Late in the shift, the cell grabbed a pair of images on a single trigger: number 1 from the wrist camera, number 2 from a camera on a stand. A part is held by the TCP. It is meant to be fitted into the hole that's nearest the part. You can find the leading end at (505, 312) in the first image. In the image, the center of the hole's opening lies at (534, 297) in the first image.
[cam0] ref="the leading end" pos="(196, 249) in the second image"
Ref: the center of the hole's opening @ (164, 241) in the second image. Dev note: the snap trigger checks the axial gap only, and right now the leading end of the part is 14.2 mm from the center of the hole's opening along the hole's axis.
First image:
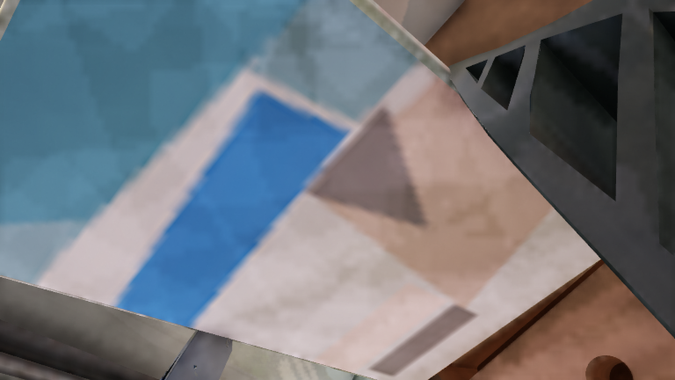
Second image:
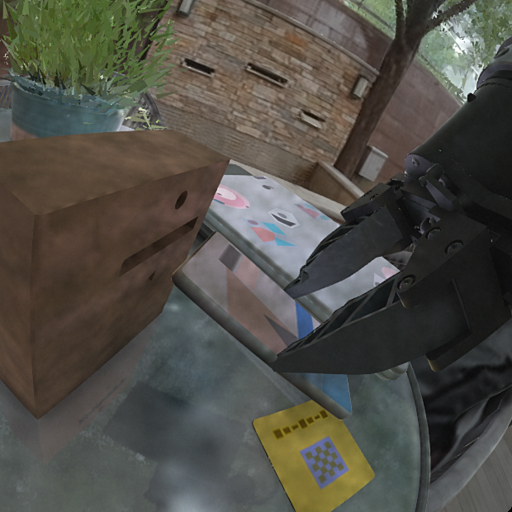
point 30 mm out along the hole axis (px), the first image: (493, 276)
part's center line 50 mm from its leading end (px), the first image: (352, 237)
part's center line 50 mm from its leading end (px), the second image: (271, 316)
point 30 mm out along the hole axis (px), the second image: (217, 275)
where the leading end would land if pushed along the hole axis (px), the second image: (172, 234)
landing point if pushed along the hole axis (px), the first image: (523, 319)
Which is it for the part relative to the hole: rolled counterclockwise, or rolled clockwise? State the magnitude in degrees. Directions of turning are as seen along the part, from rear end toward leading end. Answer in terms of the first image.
clockwise, 8°
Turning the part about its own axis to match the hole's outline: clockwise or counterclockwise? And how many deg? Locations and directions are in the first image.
counterclockwise, 8°
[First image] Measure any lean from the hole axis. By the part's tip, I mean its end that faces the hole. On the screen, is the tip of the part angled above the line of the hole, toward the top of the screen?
No
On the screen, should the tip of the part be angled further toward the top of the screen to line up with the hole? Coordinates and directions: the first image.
Yes
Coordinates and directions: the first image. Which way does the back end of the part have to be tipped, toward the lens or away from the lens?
Toward the lens
